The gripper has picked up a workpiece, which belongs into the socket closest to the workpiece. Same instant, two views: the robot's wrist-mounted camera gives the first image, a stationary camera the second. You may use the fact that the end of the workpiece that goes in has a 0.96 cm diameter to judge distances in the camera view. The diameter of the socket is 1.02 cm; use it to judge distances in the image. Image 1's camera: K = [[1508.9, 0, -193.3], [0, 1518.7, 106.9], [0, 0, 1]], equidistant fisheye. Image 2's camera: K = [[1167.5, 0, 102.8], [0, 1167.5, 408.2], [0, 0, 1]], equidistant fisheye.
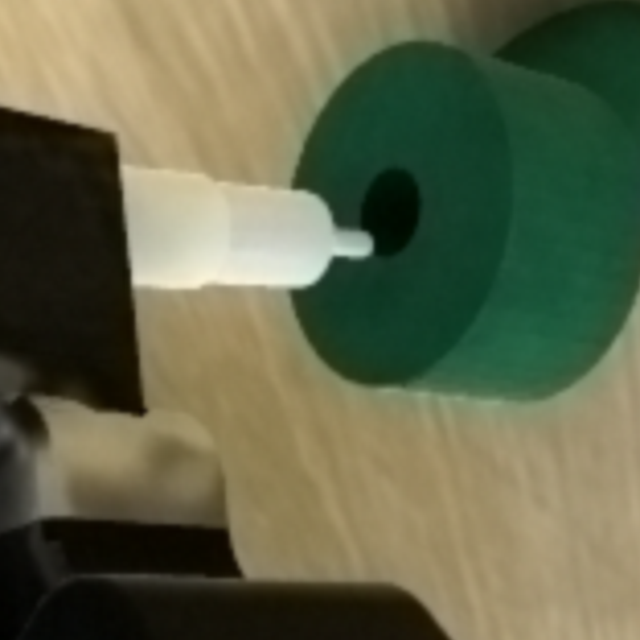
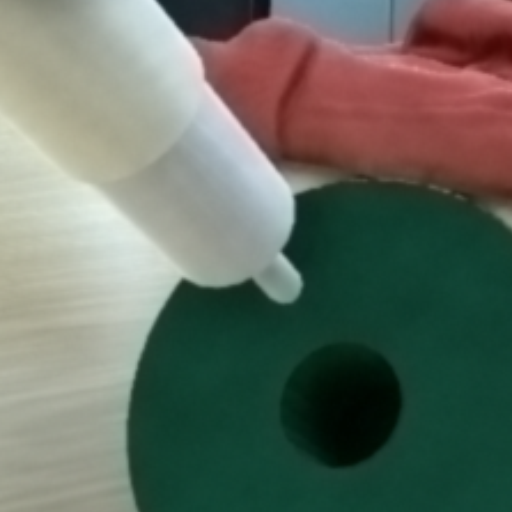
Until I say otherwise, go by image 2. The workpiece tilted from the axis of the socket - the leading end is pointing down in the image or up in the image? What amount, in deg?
Down, 8 degrees
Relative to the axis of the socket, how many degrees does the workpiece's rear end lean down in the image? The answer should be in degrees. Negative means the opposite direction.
-8
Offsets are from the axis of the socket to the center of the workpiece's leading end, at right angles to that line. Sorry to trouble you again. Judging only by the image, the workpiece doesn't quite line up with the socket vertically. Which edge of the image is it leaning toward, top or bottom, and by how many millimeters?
Top, 7.0 mm
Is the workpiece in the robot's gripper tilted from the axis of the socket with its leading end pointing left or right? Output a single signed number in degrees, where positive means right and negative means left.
1
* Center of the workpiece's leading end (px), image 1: (369, 244)
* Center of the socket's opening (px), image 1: (389, 212)
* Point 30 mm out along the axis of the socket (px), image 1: (173, 167)
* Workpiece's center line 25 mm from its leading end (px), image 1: (194, 231)
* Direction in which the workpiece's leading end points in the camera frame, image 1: [0.90, 0.10, 0.43]
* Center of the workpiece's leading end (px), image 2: (291, 293)
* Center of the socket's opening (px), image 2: (339, 404)
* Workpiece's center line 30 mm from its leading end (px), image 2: (77, 57)
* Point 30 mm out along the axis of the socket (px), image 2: (159, 271)
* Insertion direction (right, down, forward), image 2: [0.51, 0.25, 0.82]
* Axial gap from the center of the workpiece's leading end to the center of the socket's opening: 7.1 mm
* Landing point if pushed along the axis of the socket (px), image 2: (324, 322)
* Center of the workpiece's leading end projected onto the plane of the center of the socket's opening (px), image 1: (417, 253)
